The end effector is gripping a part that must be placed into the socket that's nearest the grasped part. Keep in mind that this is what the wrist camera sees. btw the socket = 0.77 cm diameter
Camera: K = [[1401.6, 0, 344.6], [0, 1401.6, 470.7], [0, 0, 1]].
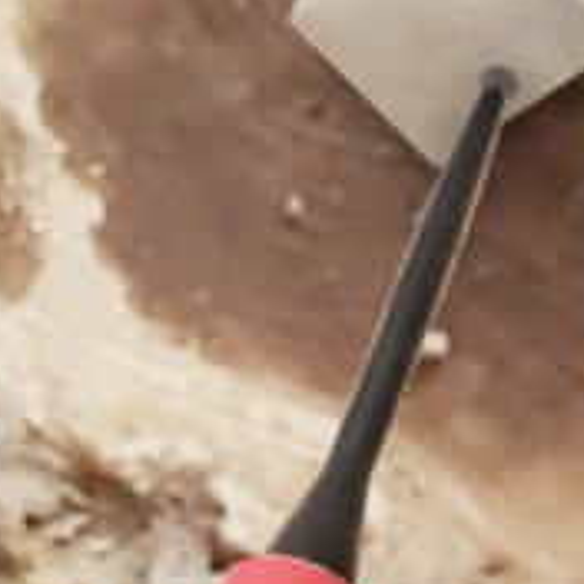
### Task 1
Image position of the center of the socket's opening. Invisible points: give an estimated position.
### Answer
(498, 83)

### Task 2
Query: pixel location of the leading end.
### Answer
(495, 91)

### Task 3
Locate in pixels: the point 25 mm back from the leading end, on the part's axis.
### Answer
(464, 170)

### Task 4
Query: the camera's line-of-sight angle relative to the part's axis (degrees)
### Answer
34.5

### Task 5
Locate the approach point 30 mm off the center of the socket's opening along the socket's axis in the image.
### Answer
(460, 184)

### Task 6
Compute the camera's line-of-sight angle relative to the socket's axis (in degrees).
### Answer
36.4

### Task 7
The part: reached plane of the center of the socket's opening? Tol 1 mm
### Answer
Yes

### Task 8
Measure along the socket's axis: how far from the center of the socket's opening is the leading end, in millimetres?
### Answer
0.2 mm

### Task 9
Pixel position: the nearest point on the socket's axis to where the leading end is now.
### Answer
(498, 84)

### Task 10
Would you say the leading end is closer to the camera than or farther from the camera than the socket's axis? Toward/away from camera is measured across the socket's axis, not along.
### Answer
Farther

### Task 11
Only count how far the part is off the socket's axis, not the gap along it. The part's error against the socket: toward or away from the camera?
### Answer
Away

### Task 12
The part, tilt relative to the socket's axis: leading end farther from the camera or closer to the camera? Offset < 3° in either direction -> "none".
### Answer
none

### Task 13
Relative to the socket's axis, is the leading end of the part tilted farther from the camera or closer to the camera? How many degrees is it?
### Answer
2.2° farther
